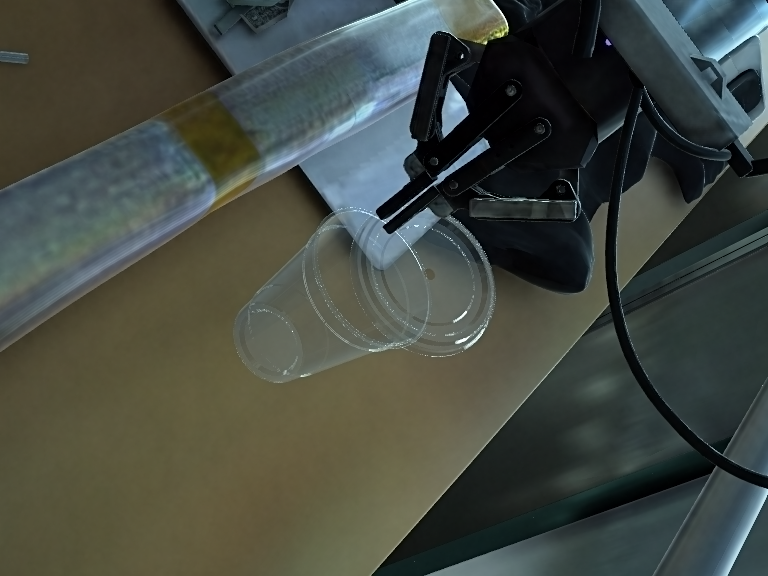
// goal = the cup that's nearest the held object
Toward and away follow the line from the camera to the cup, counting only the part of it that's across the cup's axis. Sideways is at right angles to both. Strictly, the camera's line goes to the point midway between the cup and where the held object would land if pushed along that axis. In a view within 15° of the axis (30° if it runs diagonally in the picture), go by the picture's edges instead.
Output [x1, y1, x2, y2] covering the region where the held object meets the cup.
[220, 130, 590, 500]
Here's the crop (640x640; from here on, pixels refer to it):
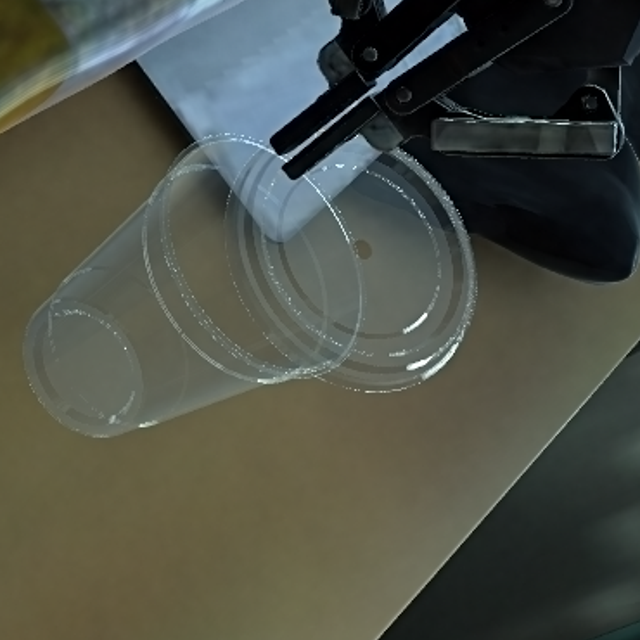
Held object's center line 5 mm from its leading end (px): (358,252)
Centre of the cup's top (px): (267,253)

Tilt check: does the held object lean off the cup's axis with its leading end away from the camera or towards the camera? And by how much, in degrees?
13° away
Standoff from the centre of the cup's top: 25.5 mm

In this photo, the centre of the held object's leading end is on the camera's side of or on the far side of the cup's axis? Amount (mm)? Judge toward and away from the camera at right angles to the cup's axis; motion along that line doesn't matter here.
5.7 mm to the far side
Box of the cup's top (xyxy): [161, 134, 366, 377]
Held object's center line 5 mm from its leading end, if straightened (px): (360,252)
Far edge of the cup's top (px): (339,210)
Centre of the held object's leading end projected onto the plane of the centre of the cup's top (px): (301,287)
